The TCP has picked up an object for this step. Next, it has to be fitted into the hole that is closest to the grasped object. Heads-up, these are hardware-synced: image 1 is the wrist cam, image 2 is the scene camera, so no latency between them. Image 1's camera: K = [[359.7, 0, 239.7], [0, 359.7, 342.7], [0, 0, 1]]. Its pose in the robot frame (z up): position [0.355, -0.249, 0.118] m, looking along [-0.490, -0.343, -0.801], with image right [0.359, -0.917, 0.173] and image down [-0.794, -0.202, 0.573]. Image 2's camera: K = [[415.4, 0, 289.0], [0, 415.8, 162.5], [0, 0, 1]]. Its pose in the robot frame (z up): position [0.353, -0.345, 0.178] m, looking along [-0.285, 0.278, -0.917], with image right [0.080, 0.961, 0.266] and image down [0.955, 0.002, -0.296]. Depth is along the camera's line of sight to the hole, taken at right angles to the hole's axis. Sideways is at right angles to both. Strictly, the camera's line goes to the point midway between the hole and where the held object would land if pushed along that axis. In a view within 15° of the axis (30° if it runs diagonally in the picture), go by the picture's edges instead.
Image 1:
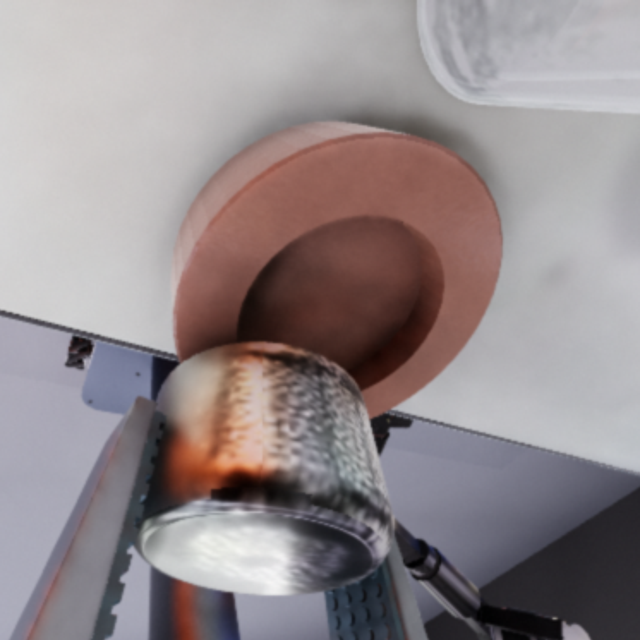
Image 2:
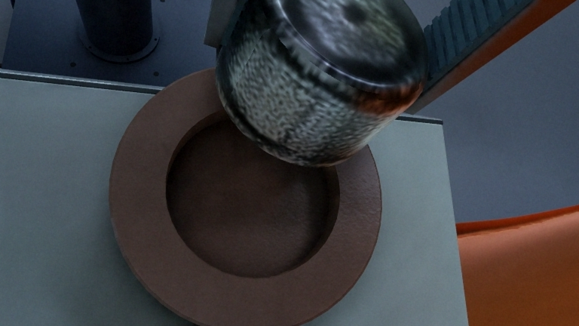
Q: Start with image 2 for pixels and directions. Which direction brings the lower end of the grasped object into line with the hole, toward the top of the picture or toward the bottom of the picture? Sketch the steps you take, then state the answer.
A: Leading end at [296, 92], hole at [257, 186]
Gap along the axis ≈ 9.0 mm
Pushed straight in, it lands at [290, 103]
Its miss has a component of 86.3 px toward the top of the picture
Scale that way ≈ 2.45 px/mm
Offset = 86.3 / 2.45 = 35.2 mm
So: Down
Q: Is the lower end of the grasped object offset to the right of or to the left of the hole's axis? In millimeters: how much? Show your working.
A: Leading end at [296, 92], hole at [257, 186]
Gap along the axis ≈ 9.0 mm
Pushed straight in, it lands at [290, 103]
Its miss has a component of 32.2 px right
Scale that way ≈ 2.56 px/mm
Offset = 32.2 / 2.56 = 12.6 mm
So: Right, 12.6 mm
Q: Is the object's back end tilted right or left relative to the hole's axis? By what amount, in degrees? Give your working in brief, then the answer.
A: Leading end at [296, 92]
30 mm back along its center line: [336, 37]
If it were straight, that would be at [324, 49]
The difference has a component of 14.4 px right
At about 2.99 px/mm, that's 14.4 / 2.99 = 4.8 mm
Its back end leans asin(4.8 / 30) = 9° that way, so its leading end points left
So: Right, 9°
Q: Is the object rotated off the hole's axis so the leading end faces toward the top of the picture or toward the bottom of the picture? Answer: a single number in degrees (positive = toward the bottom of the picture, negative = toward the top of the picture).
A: 11
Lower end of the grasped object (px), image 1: [259, 416]
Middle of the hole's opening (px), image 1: [341, 323]
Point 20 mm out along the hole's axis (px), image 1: [372, 364]
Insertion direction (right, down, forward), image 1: [-0.17, -0.57, 0.80]
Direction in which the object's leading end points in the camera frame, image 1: [0.06, -0.66, 0.75]
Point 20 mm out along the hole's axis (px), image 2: [269, 171]
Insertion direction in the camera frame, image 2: [-0.27, 0.30, 0.92]
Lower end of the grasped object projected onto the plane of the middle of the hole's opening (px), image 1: [253, 397]
